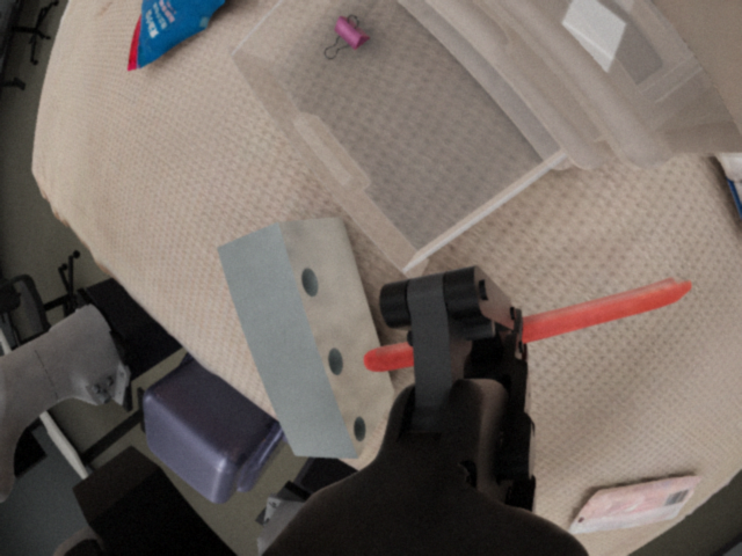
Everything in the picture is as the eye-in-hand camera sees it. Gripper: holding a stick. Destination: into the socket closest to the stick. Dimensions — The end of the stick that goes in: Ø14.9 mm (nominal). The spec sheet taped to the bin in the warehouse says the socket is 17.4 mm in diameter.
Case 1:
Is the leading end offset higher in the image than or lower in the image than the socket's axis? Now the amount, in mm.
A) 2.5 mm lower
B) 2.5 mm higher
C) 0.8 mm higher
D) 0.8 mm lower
A
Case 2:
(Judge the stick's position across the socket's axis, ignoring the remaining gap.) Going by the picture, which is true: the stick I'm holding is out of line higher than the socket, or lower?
lower
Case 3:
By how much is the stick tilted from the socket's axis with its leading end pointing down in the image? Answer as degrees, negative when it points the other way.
1
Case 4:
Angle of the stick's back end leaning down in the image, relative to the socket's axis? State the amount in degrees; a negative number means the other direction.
-1
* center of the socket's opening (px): (335, 361)
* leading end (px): (366, 361)
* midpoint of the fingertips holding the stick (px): (504, 338)
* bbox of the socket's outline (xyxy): [328, 347, 343, 375]
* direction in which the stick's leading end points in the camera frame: [-0.91, 0.23, 0.35]
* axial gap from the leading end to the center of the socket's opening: 20.2 mm
